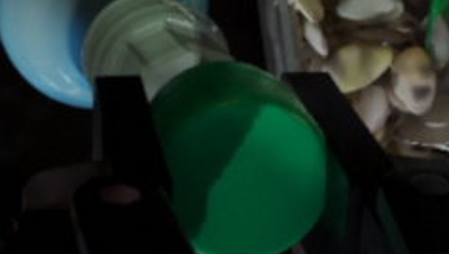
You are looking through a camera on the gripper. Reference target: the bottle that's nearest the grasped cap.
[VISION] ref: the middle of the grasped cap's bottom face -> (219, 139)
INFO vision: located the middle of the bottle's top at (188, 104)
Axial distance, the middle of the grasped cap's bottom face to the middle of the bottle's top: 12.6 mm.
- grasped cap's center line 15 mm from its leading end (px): (239, 173)
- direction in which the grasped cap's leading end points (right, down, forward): [-0.03, -0.29, 0.96]
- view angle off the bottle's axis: 25.6°
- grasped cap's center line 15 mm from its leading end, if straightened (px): (252, 177)
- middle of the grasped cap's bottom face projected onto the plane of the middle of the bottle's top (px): (195, 111)
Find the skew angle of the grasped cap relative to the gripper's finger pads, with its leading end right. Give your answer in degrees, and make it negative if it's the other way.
0.3
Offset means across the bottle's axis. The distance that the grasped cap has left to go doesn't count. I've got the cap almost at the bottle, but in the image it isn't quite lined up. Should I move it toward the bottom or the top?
top
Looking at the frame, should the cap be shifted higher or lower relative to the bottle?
Higher
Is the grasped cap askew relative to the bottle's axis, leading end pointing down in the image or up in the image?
down
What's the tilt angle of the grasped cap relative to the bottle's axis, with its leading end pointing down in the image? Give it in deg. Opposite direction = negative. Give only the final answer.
2.4
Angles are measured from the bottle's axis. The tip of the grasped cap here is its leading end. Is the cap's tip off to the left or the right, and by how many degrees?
The right, 7.5°
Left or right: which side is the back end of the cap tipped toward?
Left
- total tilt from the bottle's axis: 7.8°
